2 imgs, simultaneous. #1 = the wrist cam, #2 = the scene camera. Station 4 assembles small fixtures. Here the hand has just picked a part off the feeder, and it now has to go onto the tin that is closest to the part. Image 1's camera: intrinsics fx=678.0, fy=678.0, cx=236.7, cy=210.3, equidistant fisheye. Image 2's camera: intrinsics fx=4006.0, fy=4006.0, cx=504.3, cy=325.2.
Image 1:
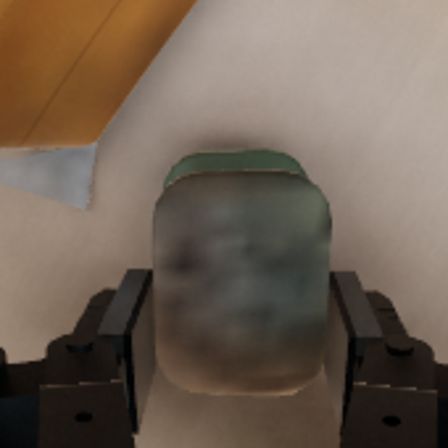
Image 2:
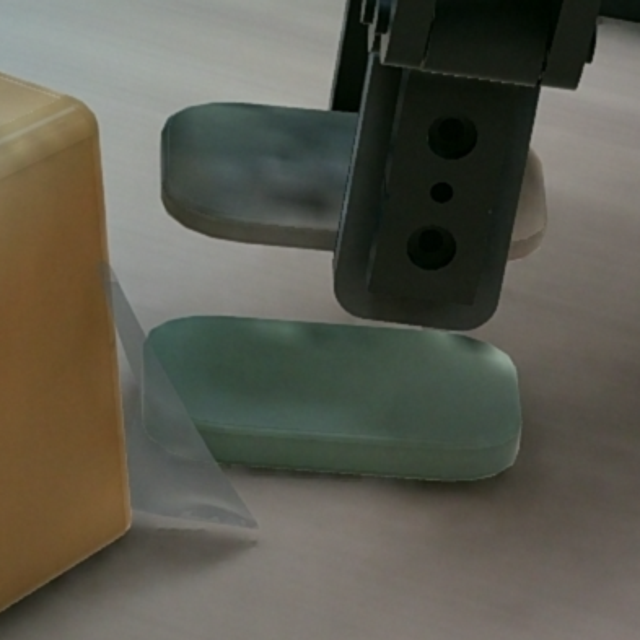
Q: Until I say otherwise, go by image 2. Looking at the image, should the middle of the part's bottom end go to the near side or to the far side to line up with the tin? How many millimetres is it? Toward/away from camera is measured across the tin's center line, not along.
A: 0.2 mm to the far side

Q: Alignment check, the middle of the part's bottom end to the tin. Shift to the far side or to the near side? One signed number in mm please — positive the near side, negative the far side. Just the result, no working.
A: -0.2

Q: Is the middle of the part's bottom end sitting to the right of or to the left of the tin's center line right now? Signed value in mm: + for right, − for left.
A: 0.1

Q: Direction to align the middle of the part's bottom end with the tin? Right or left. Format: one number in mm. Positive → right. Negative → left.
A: -0.1

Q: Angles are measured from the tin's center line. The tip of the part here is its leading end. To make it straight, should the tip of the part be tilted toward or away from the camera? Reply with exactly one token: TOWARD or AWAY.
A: TOWARD

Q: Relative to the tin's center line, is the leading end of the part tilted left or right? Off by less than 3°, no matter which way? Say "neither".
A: neither

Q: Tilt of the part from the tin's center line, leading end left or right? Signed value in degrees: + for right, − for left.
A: -1
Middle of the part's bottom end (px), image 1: x=240, y=285
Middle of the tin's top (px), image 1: x=235, y=251
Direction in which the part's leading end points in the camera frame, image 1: [0.02, -0.23, 0.97]
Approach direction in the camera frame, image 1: [-0.05, -0.22, 0.97]
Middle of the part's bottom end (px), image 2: x=352, y=194
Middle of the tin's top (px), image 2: x=332, y=376
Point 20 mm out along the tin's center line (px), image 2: x=346, y=244
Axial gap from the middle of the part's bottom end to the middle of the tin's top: 27.6 mm
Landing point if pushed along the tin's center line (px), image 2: x=333, y=377
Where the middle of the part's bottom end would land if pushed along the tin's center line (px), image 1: x=235, y=251

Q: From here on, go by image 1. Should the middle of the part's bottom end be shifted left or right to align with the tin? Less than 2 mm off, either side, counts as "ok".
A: ok
